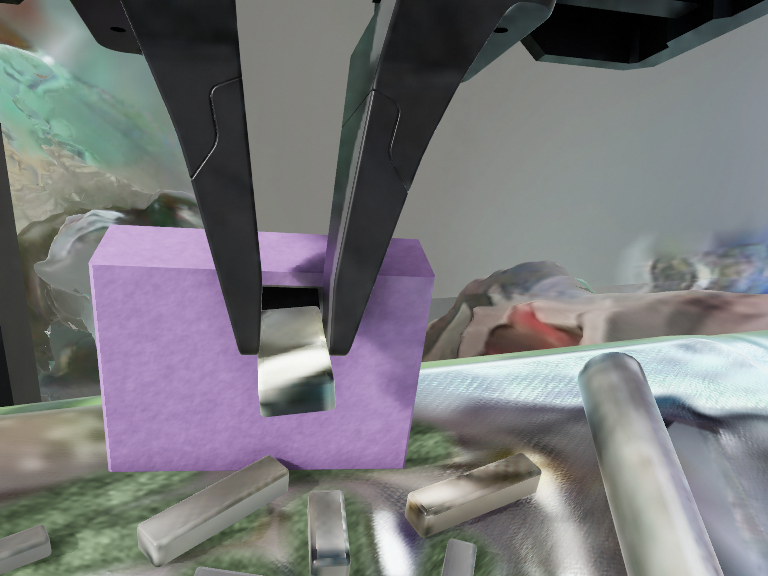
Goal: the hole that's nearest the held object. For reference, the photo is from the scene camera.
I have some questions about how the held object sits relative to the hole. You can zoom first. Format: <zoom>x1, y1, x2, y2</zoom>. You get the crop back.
<zoom>170, 270, 370, 470</zoom>
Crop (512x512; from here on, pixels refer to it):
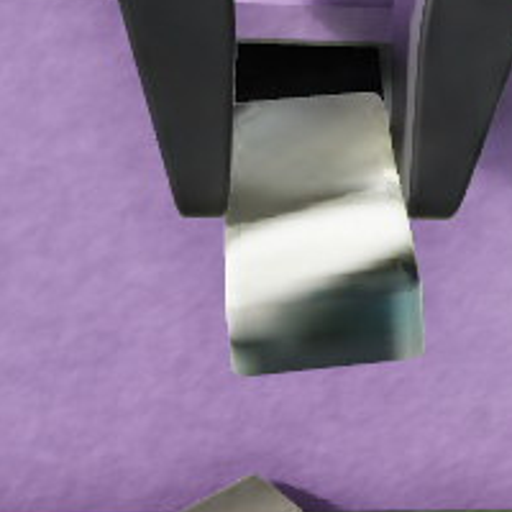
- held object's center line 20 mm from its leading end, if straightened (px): [309, 255]
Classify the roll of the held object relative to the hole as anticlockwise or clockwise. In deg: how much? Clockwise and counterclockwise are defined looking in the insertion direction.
6° anticlockwise
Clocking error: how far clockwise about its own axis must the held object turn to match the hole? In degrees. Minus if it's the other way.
6
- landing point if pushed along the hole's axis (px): [304, 78]
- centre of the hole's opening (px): [300, 92]
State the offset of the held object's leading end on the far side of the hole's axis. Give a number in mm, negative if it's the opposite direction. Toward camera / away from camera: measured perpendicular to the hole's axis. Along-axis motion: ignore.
-1.5
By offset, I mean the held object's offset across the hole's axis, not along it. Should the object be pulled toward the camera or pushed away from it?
pushed
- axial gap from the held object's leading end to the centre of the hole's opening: 9.2 mm
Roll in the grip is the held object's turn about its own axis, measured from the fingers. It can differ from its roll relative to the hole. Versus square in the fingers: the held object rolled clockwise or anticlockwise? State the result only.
anticlockwise
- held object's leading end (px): [305, 128]
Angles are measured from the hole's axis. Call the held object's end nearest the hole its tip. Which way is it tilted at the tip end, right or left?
left
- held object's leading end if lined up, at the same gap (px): [301, 142]
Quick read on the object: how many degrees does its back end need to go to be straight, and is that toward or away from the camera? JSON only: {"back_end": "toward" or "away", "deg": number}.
{"back_end": "away", "deg": 5}
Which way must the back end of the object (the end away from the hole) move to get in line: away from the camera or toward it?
Away from the camera
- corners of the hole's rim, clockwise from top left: [208, 41], [395, 47], [388, 141], [206, 136]
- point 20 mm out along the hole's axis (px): [303, 207]
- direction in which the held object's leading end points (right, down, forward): [-0.17, -0.39, 0.91]
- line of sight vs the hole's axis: 29°
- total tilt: 5°
